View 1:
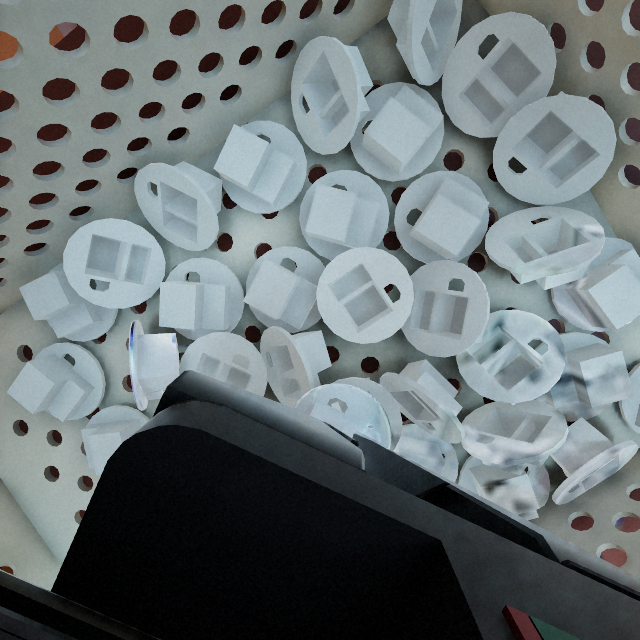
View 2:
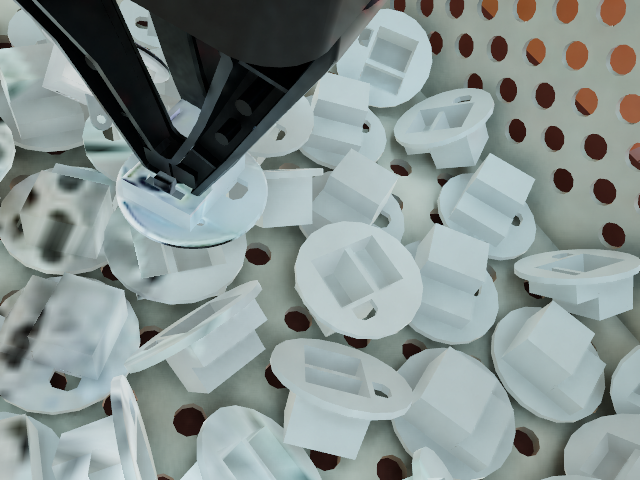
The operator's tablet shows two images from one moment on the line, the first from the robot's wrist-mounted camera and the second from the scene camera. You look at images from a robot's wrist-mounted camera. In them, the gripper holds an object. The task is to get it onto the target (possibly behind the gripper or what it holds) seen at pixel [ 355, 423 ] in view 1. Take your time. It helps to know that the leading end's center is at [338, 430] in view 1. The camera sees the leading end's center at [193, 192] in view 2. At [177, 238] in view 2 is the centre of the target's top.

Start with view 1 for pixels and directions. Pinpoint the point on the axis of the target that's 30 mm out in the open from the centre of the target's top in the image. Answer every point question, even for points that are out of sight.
[354, 465]

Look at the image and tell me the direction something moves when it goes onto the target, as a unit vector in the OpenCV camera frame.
[0.10, -0.11, 0.99]

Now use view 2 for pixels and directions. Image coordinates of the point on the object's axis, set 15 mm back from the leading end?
[193, 146]

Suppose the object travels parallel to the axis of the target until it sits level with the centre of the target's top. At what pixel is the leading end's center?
[190, 223]

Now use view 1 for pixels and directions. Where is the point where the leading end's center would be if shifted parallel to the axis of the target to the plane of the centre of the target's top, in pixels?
[340, 416]

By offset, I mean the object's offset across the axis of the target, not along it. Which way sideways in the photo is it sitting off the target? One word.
left

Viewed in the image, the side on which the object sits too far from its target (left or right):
Left

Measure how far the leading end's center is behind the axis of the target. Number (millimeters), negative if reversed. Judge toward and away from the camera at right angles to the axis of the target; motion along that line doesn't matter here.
-2.1

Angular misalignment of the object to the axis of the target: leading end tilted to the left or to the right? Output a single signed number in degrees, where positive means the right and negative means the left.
1

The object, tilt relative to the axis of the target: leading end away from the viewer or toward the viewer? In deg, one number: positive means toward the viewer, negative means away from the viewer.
4

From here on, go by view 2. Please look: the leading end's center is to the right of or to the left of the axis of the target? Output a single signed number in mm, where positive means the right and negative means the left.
2.8

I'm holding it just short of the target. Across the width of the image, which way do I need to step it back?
To the left.
